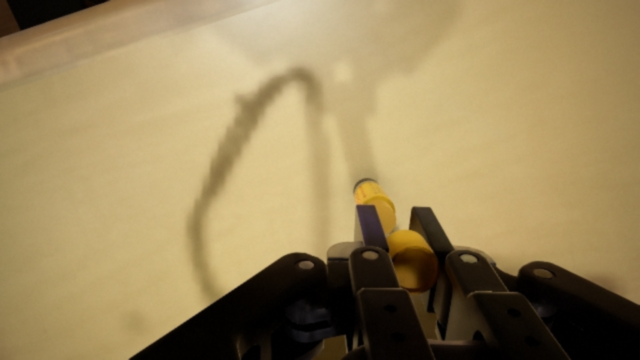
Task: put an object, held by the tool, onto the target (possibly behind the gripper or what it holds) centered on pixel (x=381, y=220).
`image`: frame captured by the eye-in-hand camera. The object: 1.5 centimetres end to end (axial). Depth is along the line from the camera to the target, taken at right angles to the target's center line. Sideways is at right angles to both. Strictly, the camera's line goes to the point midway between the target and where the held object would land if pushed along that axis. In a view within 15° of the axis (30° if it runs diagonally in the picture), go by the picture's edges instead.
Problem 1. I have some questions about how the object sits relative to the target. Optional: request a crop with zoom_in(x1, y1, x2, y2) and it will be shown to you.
zoom_in(350, 180, 460, 290)
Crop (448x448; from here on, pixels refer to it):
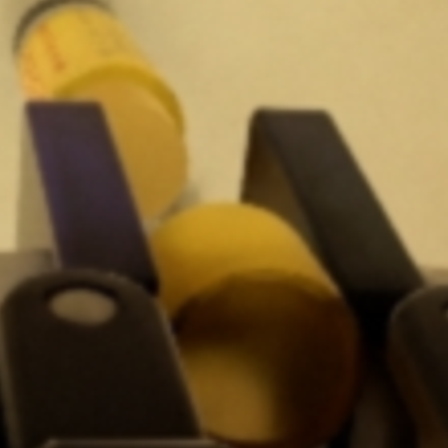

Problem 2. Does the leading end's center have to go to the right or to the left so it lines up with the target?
Left

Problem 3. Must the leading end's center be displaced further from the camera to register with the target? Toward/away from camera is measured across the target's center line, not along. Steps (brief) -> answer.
Leading end at (220, 292), target at (128, 164)
Gap along the axis ≈ 29.7 mm
Pushed straight on, it lands at (168, 197)
Its miss has a component of 47.2 px further from the camera
Scale that way ≈ 10.15 px/mm
Offset = 47.2 / 10.15 = 4.7 mm
Answer: No

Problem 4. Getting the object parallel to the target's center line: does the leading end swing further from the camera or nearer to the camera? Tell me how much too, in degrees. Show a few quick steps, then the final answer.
If it were straight, the object would be seen about 20° from end-on
It's seen about 24° from end-on
Its tail end leans 24 - 20 = 4° further from the camera, so its leading end points nearer to the camera
Answer: Further, 4 degrees

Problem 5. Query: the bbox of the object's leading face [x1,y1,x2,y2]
[124, 200, 316, 381]

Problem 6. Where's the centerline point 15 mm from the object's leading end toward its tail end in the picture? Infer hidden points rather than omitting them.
(260, 369)

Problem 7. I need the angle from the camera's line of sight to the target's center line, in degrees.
15 degrees

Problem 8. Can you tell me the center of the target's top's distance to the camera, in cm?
17.4 cm

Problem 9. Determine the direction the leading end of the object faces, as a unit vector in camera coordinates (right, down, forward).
[0.00, -0.21, 0.98]
